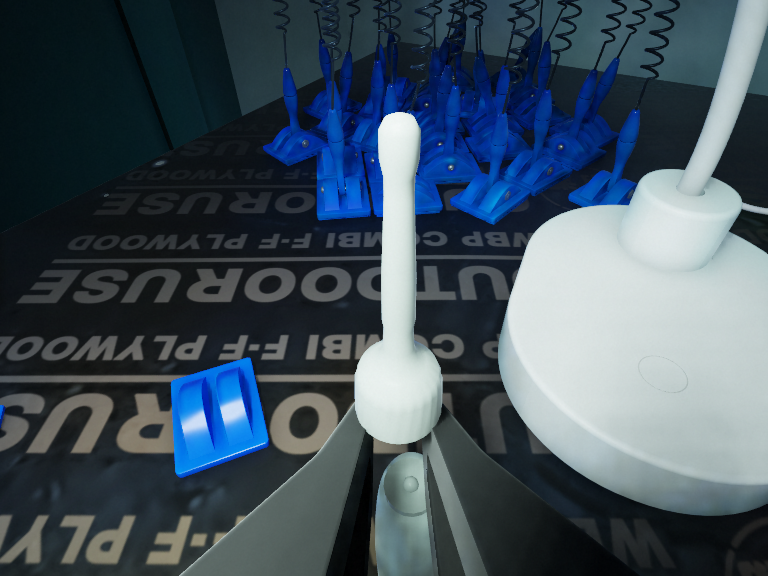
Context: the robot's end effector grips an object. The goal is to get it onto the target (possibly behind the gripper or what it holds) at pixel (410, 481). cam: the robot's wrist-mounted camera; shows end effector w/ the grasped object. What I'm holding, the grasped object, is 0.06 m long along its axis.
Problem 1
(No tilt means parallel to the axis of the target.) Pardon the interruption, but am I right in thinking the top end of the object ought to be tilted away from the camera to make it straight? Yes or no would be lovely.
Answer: No

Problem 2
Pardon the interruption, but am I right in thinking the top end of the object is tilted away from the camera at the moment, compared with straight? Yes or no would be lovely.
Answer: Yes

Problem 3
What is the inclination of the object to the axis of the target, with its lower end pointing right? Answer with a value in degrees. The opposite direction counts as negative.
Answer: 0.2

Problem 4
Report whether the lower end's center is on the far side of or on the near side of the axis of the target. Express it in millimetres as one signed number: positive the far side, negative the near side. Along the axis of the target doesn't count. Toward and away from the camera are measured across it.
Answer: 4.3

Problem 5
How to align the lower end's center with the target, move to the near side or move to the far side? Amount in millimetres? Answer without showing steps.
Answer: 4.3 mm to the near side
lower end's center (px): (398,404)
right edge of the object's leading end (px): (441,406)
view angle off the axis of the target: 23.0°
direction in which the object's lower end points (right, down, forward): [0.02, 0.75, 0.66]

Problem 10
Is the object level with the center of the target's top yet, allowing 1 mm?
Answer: no
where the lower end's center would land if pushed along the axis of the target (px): (397,463)
